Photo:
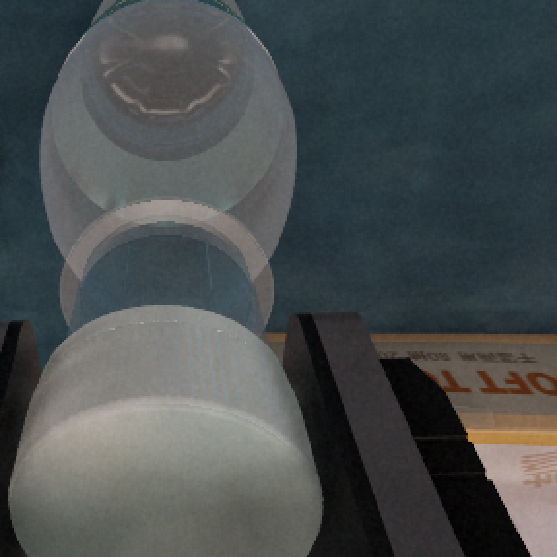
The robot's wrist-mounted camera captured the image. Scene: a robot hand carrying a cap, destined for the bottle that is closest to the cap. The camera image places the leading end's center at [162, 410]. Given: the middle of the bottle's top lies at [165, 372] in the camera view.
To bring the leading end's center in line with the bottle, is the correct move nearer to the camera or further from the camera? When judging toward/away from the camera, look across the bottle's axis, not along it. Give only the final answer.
Nearer
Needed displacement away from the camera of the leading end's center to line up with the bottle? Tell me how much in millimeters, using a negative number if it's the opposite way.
-3
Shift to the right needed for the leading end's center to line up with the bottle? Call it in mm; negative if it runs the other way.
0
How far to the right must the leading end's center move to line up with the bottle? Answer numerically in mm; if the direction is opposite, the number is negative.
0
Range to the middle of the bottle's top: 7.9 cm
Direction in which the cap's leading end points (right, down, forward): [0.05, -0.50, 0.87]
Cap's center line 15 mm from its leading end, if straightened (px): [162, 512]
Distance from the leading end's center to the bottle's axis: 3 mm
